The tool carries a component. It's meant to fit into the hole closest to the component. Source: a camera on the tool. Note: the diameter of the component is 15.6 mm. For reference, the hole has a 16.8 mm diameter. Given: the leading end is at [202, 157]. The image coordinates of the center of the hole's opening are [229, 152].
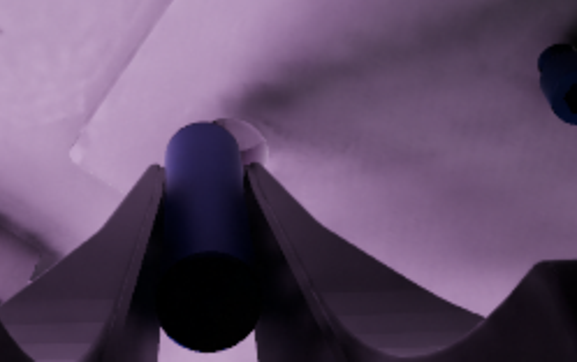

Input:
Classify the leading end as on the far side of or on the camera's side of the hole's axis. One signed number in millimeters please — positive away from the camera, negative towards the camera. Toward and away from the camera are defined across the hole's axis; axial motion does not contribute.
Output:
-7.6
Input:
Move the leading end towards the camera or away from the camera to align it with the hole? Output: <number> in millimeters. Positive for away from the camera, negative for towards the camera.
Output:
+7.6
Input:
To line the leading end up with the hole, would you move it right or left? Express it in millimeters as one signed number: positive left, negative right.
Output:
-5.6
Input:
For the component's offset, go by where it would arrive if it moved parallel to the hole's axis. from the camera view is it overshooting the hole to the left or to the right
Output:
to the left
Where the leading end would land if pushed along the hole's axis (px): [210, 118]
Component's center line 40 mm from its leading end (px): [207, 268]
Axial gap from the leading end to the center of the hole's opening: 15.2 mm
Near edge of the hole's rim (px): [236, 119]
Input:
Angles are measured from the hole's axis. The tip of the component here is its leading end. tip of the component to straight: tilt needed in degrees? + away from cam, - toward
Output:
-11°
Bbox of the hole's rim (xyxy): [193, 118, 267, 184]
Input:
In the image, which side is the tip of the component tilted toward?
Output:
Left
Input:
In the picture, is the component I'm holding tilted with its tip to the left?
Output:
Yes
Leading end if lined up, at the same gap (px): [223, 193]
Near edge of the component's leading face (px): [208, 120]
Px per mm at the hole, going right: 4.4
